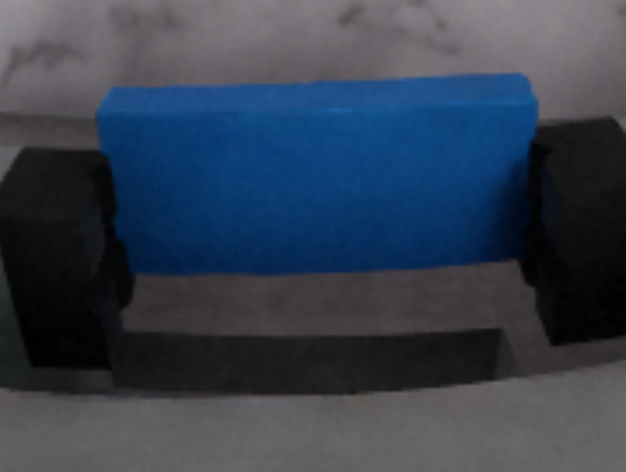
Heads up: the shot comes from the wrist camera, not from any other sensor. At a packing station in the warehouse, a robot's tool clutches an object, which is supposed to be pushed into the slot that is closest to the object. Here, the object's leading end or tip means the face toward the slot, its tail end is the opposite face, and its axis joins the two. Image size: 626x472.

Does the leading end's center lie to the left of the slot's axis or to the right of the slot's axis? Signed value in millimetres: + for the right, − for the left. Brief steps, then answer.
Leading end at (325, 256), slot at (306, 364)
Gap along the axis ≈ 12.9 mm
Pushed straight in, it lands at (324, 344)
Its miss has a component of 17.5 px to the right
Scale that way ≈ 8.95 px/mm
Offset = 17.5 / 8.95 = 2.0 mm
Answer: 2.0
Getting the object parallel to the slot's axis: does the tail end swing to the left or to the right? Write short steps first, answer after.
Leading end at (325, 256)
10 mm back along its center line: (320, 179)
If it were straight, that would be at (326, 178)
The difference has a component of 6.4 px to the left
At about 9.75 px/mm, that's 6.4 / 9.75 = 0.7 mm
Its tail end leans asin(0.7 / 10) = 4° that way, so its leading end points to the right
Answer: Right
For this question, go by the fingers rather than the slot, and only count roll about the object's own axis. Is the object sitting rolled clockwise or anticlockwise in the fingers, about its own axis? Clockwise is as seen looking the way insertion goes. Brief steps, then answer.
Across its leading end, its midline runs from (128, 256) to (524, 242)
Square in the fingers, that would run from (127, 259) to (523, 239)
So it's rolled about 2° clockwise
Answer: Clockwise
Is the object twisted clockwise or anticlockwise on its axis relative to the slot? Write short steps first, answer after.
Across its leading end, its midline runs from (128, 256) to (524, 242)
Matched to the slot, that would run from (127, 261) to (522, 237)
So it's rolled about 2° clockwise
Answer: Clockwise
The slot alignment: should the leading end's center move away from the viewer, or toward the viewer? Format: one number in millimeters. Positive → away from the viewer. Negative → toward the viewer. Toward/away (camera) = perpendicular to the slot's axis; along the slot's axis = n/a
-3.7
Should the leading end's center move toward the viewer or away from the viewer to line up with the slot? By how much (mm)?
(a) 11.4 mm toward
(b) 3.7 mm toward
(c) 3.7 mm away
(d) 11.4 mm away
b
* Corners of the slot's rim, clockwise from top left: (104, 328), (504, 327), (524, 382), (88, 385)
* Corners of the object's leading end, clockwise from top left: (134, 239), (518, 225), (530, 259), (122, 275)
